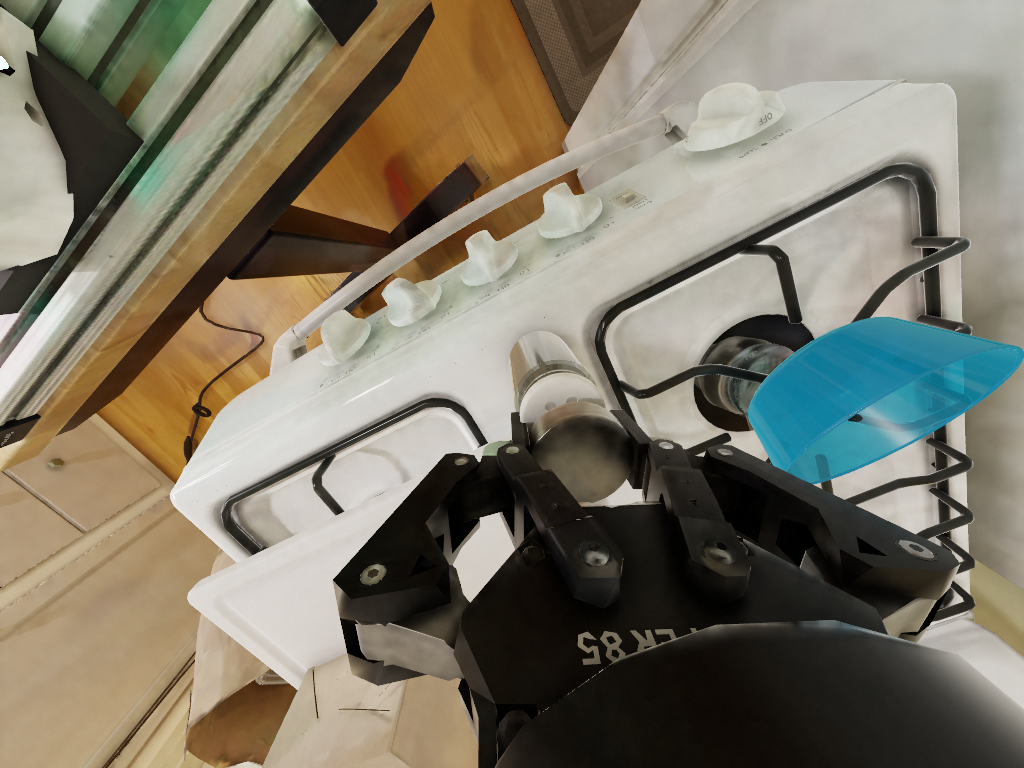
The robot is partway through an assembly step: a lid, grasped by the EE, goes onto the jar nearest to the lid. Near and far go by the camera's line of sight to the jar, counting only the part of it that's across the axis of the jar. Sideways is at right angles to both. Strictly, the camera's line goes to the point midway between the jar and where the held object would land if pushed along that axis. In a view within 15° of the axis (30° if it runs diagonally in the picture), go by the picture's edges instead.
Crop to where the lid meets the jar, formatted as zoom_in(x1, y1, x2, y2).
zoom_in(460, 330, 690, 560)
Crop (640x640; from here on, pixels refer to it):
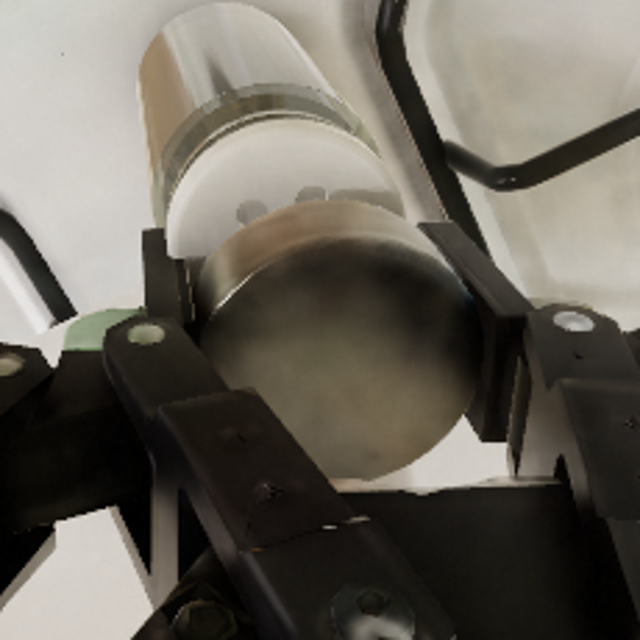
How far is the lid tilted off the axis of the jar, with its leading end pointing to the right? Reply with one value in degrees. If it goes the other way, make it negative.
0
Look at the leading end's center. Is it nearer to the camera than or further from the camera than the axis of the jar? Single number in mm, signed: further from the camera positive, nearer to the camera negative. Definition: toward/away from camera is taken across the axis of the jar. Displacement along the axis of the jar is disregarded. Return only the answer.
12.0
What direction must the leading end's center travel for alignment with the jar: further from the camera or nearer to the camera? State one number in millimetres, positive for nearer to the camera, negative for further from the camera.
12.0
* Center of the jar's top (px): (289, 244)
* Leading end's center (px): (319, 321)
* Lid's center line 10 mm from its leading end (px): (333, 356)
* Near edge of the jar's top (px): (245, 139)
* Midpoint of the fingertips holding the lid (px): (293, 268)
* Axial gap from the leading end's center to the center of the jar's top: 5.7 mm
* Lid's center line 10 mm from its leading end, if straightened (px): (333, 355)
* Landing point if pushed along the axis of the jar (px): (311, 303)
